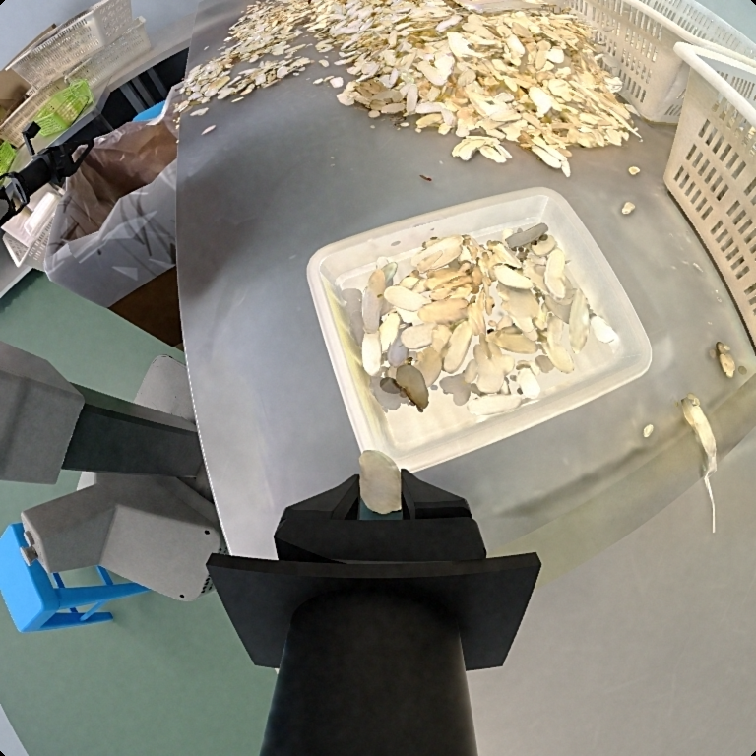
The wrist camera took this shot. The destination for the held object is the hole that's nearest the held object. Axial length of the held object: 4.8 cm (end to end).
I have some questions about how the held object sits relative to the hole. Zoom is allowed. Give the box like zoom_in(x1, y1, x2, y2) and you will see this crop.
zoom_in(320, 420, 440, 540)
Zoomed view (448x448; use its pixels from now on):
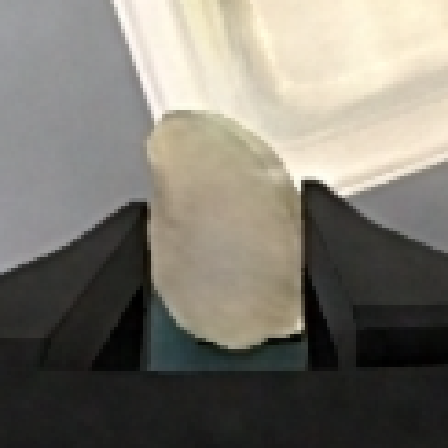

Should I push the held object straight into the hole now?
Not yet. Tilt the held object's tail end 12 degrees further from the camera, pivoting on its leading end. Move the held object 5.4 mm to the right and 2.4 mm further from the camera. Then slide it straight in.

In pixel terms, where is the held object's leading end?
(247, 345)

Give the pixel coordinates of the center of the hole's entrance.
(280, 335)

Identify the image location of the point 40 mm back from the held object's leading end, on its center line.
(207, 152)

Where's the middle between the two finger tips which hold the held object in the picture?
(225, 227)

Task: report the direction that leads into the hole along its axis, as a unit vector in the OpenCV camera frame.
[0.16, 0.96, 0.24]

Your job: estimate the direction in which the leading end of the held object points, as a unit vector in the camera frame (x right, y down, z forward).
[0.15, 0.89, 0.43]

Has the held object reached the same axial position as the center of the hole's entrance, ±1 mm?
yes

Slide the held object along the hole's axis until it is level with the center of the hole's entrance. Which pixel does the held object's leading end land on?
(248, 349)

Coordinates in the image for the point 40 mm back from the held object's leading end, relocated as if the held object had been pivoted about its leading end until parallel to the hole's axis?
(205, 123)
